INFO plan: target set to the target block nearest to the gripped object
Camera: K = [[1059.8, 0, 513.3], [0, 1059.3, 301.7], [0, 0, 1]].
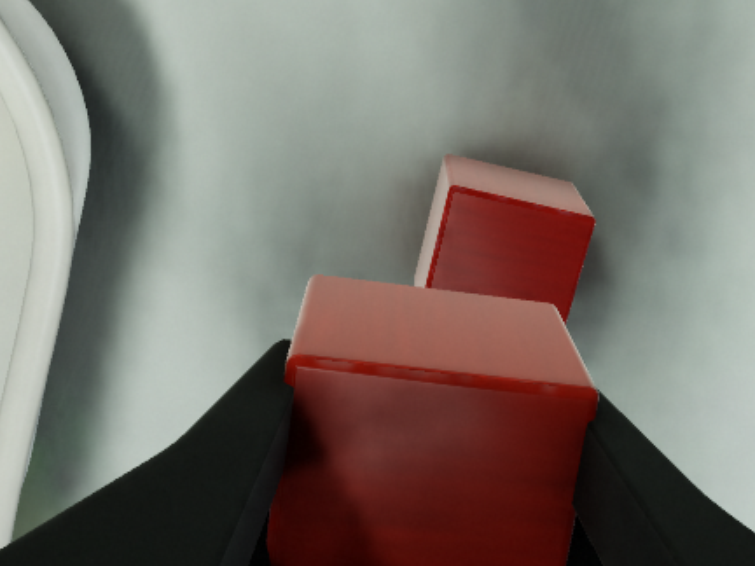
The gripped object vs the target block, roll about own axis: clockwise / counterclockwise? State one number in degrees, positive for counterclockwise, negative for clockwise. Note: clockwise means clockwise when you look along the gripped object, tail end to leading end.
5.0

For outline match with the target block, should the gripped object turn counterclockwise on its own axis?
no

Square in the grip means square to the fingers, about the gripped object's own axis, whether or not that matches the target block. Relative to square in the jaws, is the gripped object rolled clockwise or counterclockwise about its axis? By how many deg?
0.6 degrees counterclockwise

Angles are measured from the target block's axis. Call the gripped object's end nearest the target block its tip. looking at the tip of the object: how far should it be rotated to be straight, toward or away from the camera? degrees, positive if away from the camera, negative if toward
-2.9°

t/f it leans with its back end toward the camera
true

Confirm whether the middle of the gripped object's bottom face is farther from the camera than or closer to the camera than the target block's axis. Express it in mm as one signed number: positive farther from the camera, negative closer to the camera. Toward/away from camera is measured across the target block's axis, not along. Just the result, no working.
-12.7

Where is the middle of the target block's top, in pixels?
[505, 274]

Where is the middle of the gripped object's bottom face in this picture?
[418, 401]

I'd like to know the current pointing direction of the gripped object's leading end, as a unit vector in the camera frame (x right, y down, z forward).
[-0.11, -0.29, 0.95]

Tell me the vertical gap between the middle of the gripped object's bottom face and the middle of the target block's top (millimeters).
79.9

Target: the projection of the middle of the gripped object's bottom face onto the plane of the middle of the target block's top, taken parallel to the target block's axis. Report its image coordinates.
[412, 230]

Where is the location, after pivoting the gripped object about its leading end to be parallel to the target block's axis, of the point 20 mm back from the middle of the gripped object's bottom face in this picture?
[421, 478]
